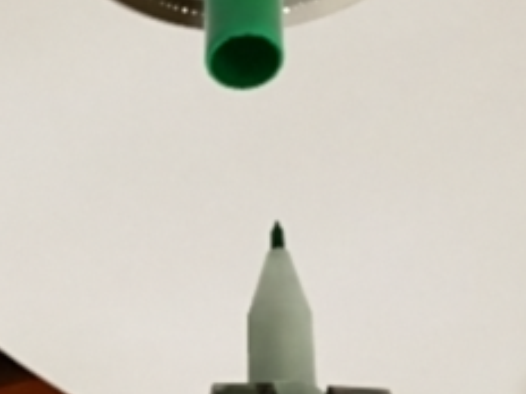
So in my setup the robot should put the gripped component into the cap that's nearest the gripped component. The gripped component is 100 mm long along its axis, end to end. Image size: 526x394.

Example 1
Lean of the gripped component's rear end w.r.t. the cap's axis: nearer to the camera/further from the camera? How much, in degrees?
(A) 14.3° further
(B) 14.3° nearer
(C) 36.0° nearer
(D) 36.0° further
A
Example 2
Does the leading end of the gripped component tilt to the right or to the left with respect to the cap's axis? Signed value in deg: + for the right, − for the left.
-0.1
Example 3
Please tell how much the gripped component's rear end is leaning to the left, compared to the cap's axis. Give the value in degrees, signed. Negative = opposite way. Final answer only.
-0.1
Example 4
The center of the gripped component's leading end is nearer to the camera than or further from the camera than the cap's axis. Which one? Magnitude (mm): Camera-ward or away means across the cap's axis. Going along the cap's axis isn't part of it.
5.3 mm further
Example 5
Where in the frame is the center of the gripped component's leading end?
[276, 218]
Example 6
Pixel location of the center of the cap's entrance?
[244, 62]
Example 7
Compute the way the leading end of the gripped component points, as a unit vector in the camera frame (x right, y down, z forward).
[0.03, -0.95, 0.32]
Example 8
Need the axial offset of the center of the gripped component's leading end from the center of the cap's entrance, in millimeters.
24.1
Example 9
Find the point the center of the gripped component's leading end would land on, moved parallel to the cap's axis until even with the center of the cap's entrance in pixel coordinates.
[272, 89]
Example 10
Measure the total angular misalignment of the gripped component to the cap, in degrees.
14.3
